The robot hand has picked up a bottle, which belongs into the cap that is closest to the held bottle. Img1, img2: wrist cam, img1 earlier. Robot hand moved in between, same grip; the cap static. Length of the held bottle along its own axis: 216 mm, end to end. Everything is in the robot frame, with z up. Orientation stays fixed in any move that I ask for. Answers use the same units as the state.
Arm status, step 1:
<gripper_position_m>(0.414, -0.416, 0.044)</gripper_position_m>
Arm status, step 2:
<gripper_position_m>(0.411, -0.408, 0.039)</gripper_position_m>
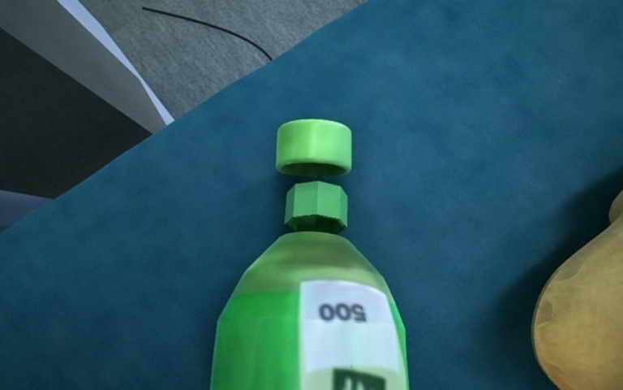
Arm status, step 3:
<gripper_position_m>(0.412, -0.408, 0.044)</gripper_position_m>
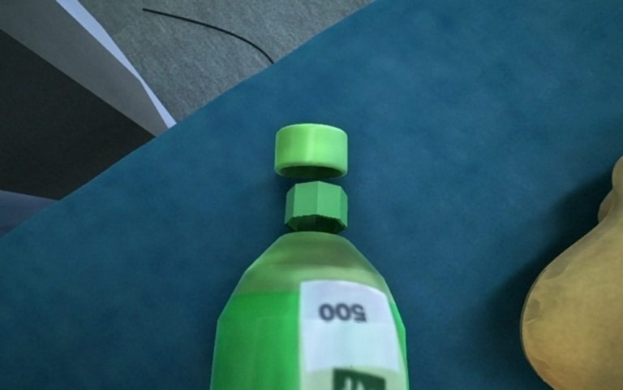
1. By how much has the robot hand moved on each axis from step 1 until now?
(-0.002, 0.008, 0.000)
